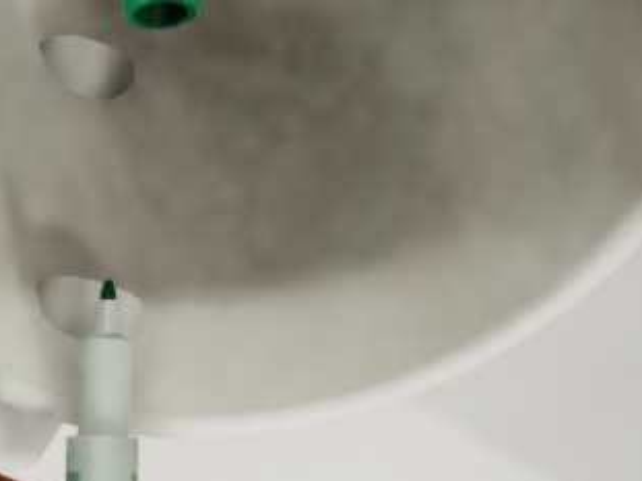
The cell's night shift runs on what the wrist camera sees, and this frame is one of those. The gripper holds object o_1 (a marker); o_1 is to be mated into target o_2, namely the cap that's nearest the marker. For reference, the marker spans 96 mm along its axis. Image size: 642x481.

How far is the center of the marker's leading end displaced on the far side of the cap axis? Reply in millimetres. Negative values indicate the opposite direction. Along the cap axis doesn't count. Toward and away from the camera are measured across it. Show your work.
Leading end at (108, 279), cap at (160, 14)
Gap along the axis ≈ 34.3 mm
Pushed straight in, it lands at (116, 20)
Its miss has a component of 4.5 px further from the camera
Scale that way ≈ 3.15 px/mm
Offset = 4.5 / 3.15 = 1.4 mm
Answer: 1.4
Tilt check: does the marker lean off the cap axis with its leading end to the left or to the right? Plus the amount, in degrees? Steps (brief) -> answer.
Leading end at (108, 279)
20 mm back along its center line: (103, 427)
If it were straight, that would be at (104, 426)
The difference has a component of 1.3 px to the left
At about 7.34 px/mm, that's 1.3 / 7.34 = 0.2 mm
Its rear end leans asin(0.2 / 20) = 1° that way, so its leading end points to the right
Answer: Right, 1°
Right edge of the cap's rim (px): (188, 13)
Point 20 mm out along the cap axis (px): (155, 168)
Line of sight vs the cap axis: 68°
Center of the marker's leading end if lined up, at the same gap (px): (152, 276)
